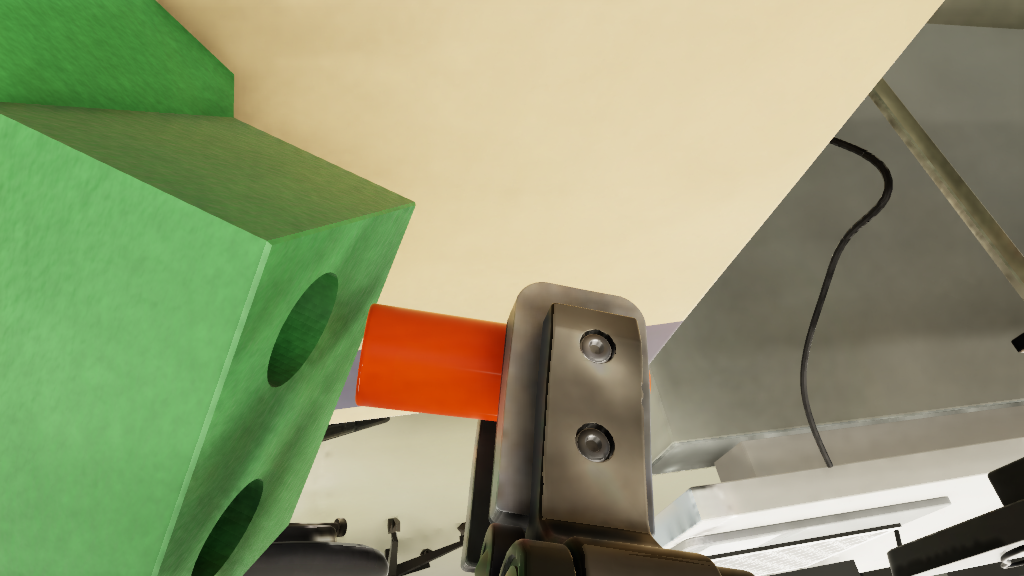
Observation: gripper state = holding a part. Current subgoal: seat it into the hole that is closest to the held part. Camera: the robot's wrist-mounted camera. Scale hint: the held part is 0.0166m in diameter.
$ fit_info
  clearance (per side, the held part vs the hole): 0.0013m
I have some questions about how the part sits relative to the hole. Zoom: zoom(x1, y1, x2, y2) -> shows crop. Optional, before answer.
zoom(260, 100, 660, 500)
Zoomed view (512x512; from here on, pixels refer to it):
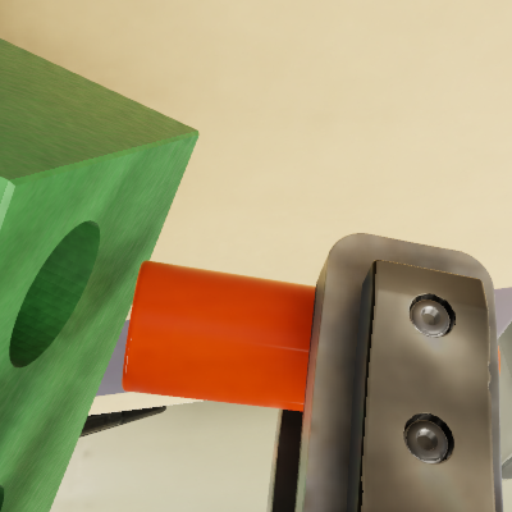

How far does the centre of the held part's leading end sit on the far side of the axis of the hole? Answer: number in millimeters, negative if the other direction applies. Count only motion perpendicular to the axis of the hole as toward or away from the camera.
7.7

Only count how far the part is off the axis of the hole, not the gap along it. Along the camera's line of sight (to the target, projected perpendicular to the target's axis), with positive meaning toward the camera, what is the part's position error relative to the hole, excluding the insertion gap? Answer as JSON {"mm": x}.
{"mm": -7.7}

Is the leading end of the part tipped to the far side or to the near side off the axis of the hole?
Near side

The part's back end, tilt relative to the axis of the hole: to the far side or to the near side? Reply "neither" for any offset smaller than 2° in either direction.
Far side

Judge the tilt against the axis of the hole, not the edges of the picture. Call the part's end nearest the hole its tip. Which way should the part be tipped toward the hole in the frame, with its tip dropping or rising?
rising

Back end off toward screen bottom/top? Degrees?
Toward screen top, 18°

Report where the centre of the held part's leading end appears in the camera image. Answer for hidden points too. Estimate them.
[132, 324]

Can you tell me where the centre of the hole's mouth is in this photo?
[57, 293]

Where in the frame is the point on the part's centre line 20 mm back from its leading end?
[287, 345]

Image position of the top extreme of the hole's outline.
[95, 221]

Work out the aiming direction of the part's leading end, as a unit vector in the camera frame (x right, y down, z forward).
[-0.98, -0.15, -0.14]

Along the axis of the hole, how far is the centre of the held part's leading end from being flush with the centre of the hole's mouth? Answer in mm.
8.0 mm

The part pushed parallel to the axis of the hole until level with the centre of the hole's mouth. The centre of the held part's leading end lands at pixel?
[75, 297]
